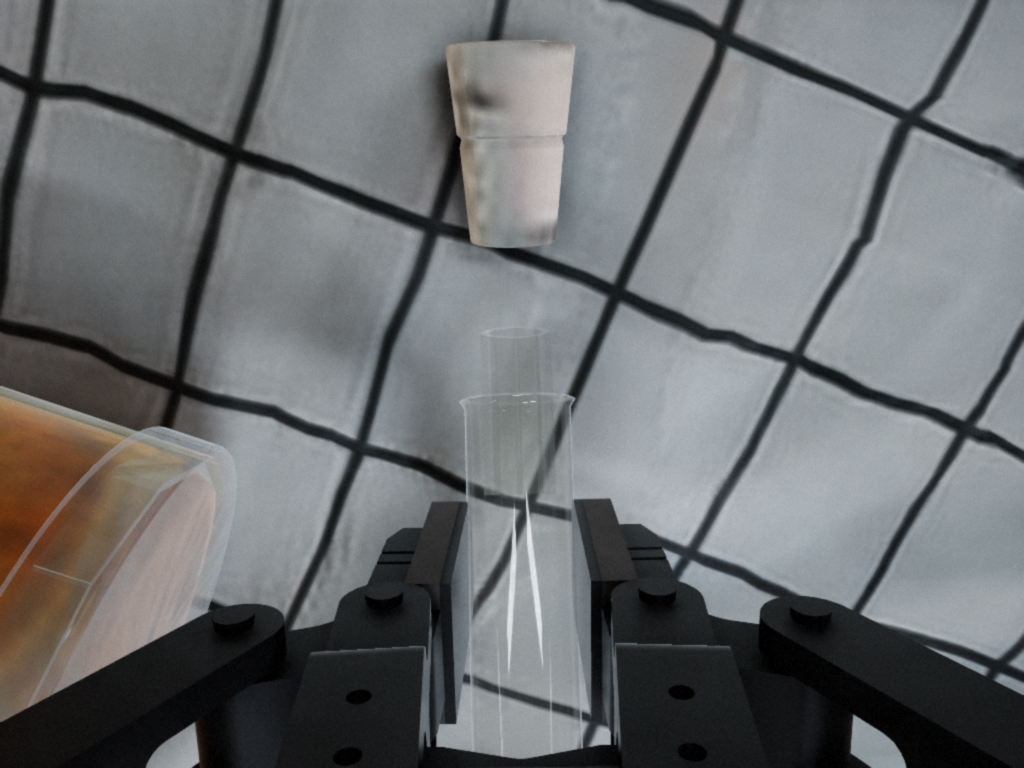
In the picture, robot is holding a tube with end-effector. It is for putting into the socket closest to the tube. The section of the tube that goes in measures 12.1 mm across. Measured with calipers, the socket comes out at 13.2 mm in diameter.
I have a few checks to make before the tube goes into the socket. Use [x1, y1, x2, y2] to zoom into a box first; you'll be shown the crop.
[280, 120, 730, 570]
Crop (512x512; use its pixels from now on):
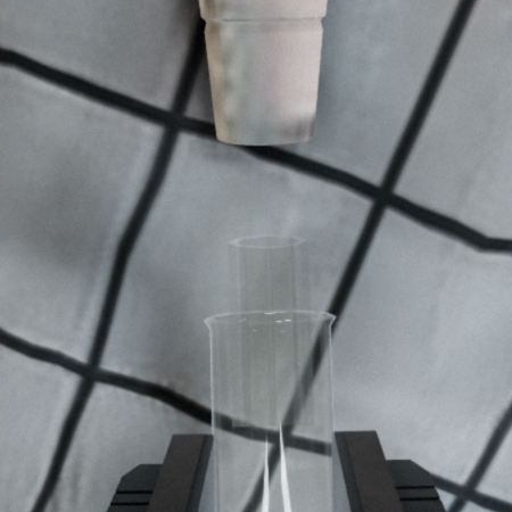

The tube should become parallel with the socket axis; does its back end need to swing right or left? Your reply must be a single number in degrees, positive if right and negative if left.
-0.8

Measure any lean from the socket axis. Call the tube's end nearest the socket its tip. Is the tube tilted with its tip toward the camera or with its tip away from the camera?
It's tilted 23.7° with its tip away from the camera.

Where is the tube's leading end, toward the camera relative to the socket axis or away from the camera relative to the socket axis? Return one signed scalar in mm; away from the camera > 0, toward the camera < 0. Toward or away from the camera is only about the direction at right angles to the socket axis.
2.2

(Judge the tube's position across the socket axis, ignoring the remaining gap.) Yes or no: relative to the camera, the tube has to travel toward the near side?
Yes

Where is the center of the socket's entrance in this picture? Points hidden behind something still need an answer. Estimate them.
(265, 138)

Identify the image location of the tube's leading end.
(267, 241)

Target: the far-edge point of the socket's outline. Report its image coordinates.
(264, 132)

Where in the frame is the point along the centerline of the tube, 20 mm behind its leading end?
(271, 366)

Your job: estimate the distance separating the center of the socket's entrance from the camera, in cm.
15.1 cm

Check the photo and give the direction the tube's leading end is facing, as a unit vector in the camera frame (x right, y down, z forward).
[-0.03, -0.99, 0.11]

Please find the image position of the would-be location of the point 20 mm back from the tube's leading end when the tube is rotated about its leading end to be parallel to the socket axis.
(269, 358)

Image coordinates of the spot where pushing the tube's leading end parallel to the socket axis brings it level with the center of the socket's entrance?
(266, 136)
